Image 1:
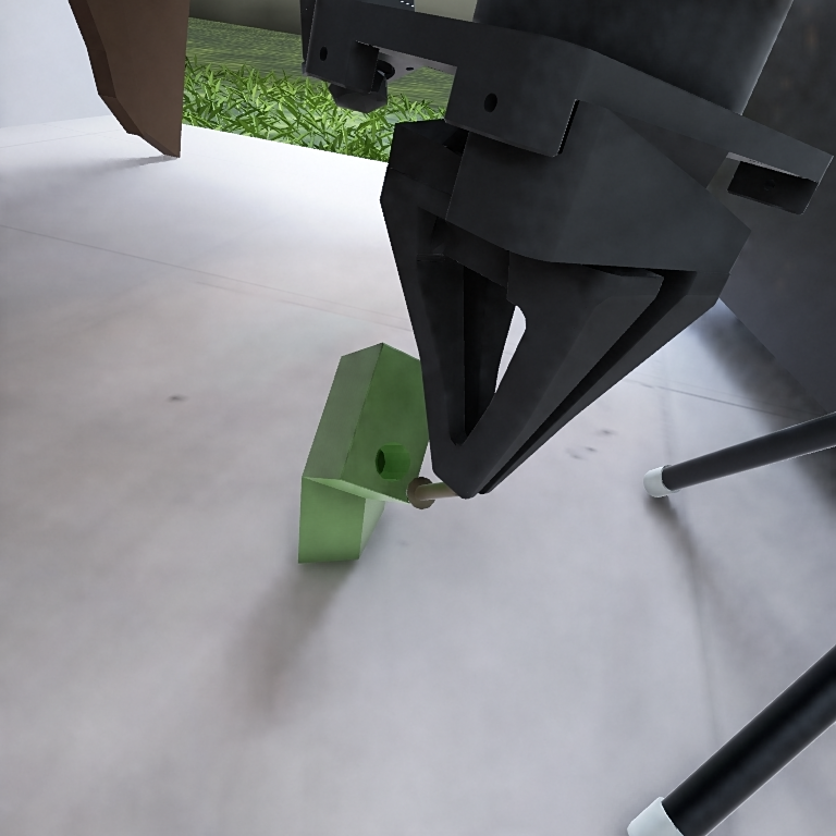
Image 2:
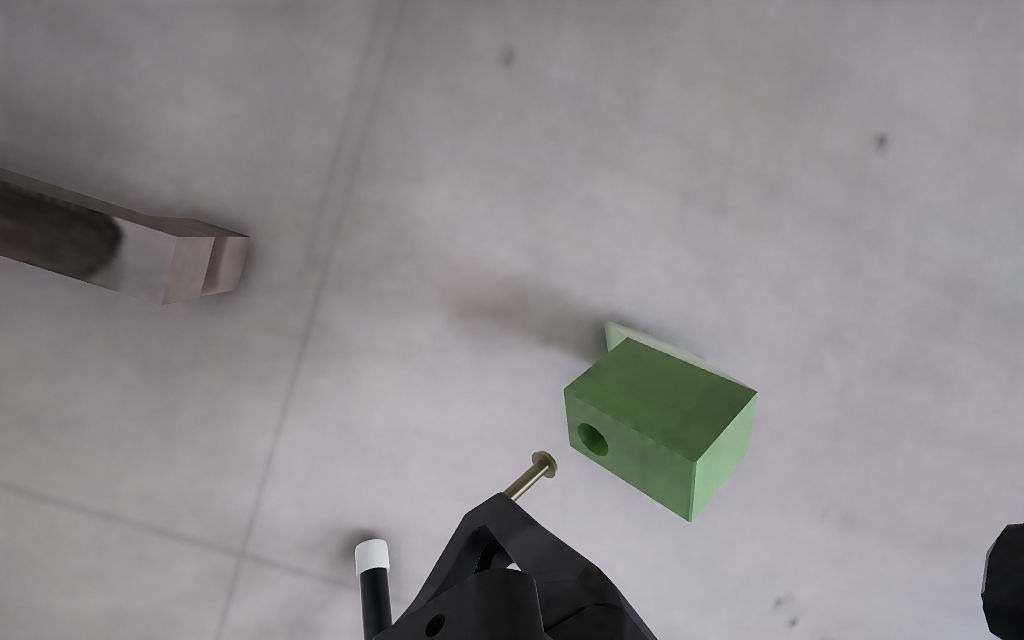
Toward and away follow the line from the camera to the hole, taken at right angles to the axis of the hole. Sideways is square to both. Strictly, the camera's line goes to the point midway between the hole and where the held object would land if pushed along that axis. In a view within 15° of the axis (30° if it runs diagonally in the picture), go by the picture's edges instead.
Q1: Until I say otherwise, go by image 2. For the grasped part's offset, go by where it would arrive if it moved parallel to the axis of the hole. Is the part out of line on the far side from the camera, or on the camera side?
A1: On the far side from the camera, 9.0 mm.
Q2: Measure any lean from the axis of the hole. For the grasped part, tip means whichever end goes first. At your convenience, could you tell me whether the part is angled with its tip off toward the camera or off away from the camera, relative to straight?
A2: Away
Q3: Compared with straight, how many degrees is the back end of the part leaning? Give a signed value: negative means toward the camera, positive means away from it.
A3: -8°
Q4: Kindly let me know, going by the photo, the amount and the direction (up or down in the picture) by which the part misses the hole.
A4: Up, 4.7 mm
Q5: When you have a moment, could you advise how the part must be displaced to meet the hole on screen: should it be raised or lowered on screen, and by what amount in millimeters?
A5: Lowered, 4.7 mm
